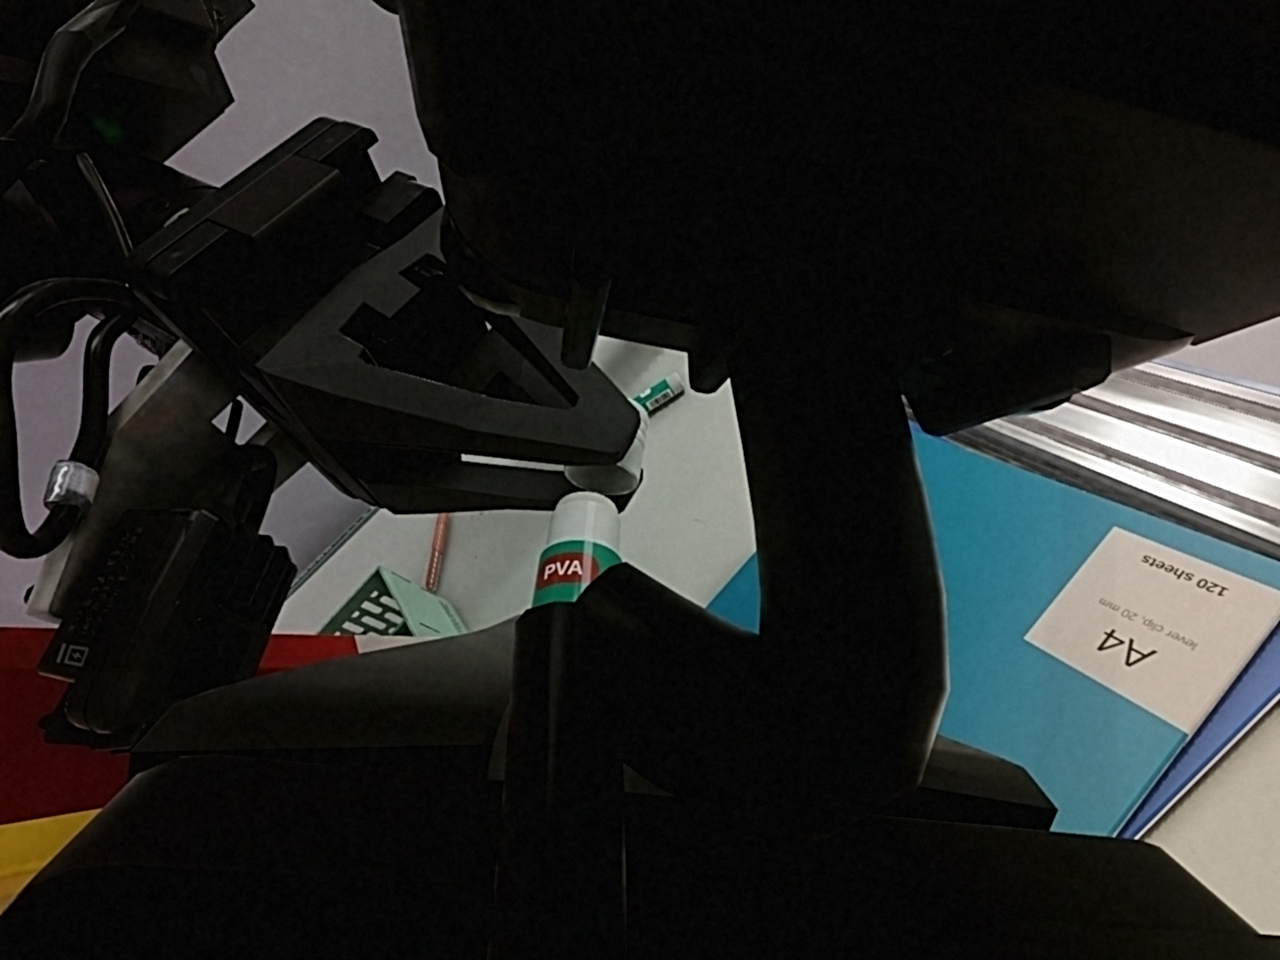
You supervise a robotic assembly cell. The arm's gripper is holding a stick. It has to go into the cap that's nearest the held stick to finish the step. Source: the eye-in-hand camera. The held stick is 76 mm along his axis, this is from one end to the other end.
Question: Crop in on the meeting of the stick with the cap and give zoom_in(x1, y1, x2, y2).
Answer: zoom_in(470, 390, 690, 610)
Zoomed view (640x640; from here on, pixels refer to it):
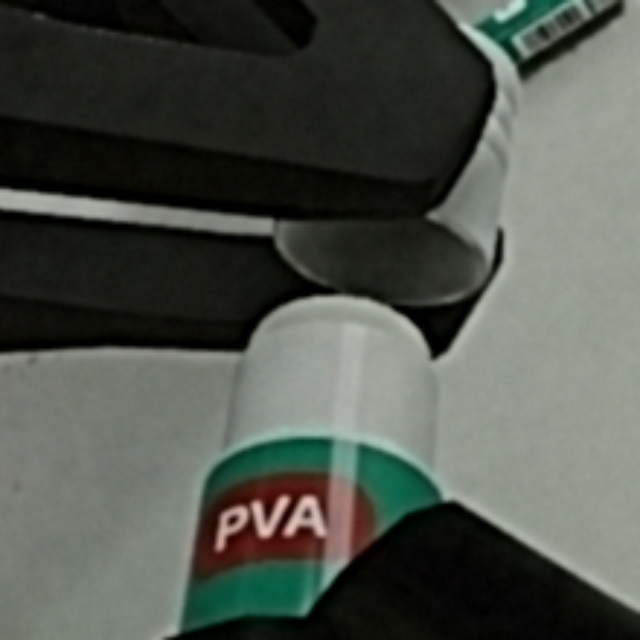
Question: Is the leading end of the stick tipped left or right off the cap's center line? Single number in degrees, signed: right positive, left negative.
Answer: -5
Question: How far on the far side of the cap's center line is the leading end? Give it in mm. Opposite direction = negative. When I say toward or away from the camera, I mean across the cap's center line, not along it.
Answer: 0.5
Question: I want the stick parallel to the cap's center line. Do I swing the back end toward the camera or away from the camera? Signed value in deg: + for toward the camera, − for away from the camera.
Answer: -15
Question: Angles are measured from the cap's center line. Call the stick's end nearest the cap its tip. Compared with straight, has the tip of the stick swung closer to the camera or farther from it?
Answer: farther
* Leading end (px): [341, 351]
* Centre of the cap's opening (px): [381, 253]
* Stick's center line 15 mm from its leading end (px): [325, 496]
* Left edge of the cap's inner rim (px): [282, 233]
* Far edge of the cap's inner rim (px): [371, 297]
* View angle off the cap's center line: 62°
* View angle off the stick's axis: 51°
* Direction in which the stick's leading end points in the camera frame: [0.02, -0.74, 0.68]
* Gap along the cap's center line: 9.9 mm
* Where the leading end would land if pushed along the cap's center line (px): [362, 252]
